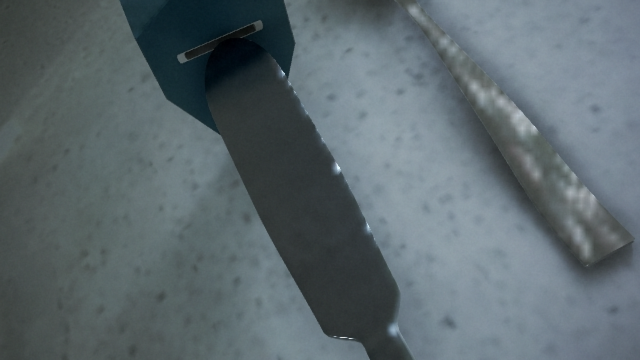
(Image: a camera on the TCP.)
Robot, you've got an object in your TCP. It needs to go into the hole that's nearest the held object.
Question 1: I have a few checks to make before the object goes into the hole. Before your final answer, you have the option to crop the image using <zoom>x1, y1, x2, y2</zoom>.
<zoom>110, 0, 380, 270</zoom>
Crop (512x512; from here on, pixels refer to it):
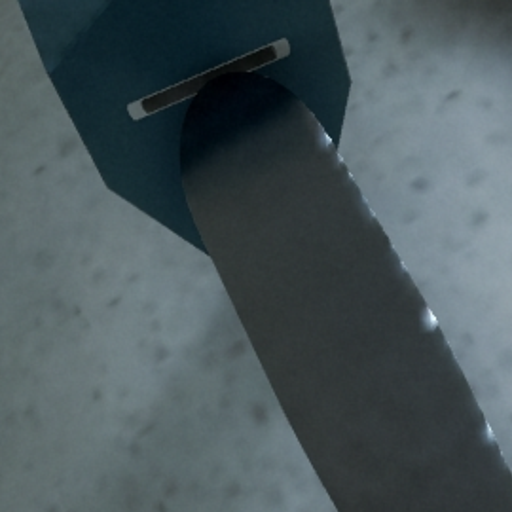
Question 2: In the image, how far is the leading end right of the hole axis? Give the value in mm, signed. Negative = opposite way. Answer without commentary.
0
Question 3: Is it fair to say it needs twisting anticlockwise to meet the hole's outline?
No
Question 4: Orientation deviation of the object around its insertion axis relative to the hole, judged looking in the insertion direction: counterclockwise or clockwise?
counterclockwise
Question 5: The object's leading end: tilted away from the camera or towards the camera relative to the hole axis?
towards
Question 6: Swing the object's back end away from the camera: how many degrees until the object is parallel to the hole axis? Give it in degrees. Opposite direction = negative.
-4
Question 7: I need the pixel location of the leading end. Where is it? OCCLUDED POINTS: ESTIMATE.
(210, 82)
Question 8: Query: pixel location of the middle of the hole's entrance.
(209, 79)
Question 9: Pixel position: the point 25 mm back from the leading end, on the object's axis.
(266, 192)
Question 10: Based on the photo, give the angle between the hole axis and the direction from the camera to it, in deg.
39
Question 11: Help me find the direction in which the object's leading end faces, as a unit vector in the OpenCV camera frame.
[-0.41, -0.74, 0.54]
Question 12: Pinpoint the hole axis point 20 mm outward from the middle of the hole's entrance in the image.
(251, 158)
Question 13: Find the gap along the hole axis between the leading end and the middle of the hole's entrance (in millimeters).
1
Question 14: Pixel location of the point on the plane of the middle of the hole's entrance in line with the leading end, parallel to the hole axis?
(208, 78)
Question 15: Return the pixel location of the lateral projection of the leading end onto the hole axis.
(211, 83)
